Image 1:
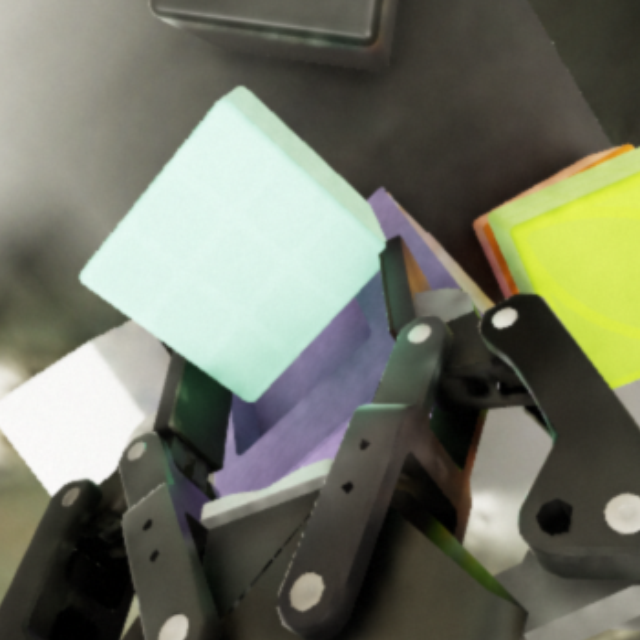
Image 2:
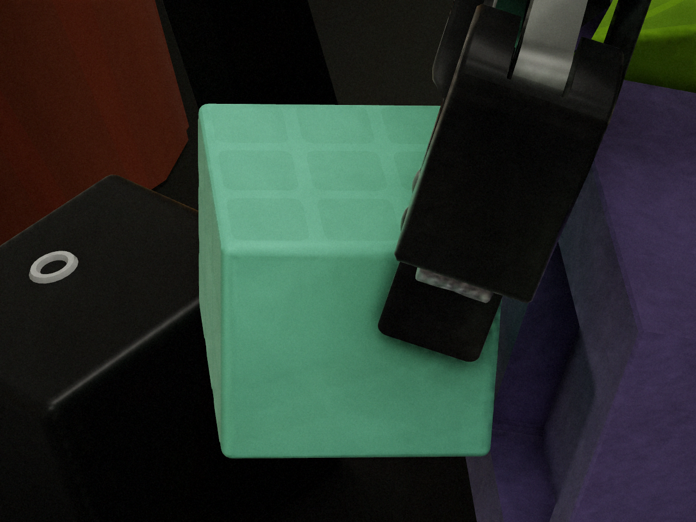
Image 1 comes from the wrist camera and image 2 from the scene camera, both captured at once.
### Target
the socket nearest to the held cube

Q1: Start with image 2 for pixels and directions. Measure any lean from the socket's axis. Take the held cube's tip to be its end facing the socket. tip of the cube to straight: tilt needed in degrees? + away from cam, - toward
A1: +4°
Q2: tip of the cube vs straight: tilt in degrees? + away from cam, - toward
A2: -4°
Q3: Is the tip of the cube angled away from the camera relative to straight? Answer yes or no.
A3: no
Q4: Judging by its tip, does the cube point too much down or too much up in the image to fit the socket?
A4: up
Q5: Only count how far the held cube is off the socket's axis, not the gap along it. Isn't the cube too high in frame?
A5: Yes
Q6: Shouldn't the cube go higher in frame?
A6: No
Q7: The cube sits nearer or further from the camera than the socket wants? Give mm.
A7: Further, 12.2 mm.
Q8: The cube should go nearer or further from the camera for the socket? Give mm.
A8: Nearer, 12.2 mm.
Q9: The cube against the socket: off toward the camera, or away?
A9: away
